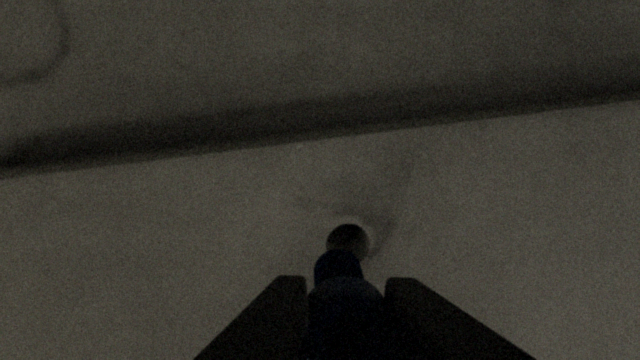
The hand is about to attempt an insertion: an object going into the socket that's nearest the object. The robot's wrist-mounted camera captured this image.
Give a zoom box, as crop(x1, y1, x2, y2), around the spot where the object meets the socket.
crop(210, 130, 440, 360)
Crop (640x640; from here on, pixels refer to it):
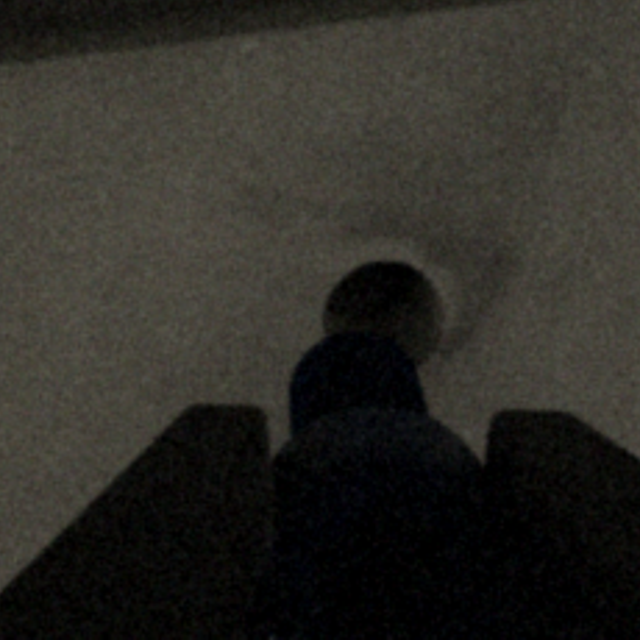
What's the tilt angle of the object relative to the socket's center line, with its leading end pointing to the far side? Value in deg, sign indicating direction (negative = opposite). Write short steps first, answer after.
If it were straight, the object would be seen about 21° from end-on
It's seen about 19° from end-on
Its back end leans 21 - 19 = 2° to the near side, so its leading end points to the far side
So: 2
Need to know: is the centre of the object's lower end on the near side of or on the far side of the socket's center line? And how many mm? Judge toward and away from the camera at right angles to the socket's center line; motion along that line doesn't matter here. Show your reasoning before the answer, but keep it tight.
Leading end at (354, 390), socket at (384, 320)
Gap along the axis ≈ 25.6 mm
Pushed straight in, it lands at (316, 272)
Its miss has a component of 67.9 px to the near side
Scale that way ≈ 12.85 px/mm
Offset = 67.9 / 12.85 = 5.3 mm
So: Near side, 5.3 mm
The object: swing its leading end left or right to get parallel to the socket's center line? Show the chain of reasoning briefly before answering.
Leading end at (354, 390)
20 mm back along its center line: (373, 515)
If it were straight, that would be at (395, 519)
The difference has a component of 19.3 px left
At about 18.95 px/mm, that's 19.3 / 18.95 = 1.0 mm
Its back end leans asin(1.0 / 20) = 3° that way, so its leading end points right
So: Left
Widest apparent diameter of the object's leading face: 133 px
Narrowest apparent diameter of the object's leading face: 125 px
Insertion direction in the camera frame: [-0.09, -0.22, 0.97]
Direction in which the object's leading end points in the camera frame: [-0.03, -0.21, 0.98]
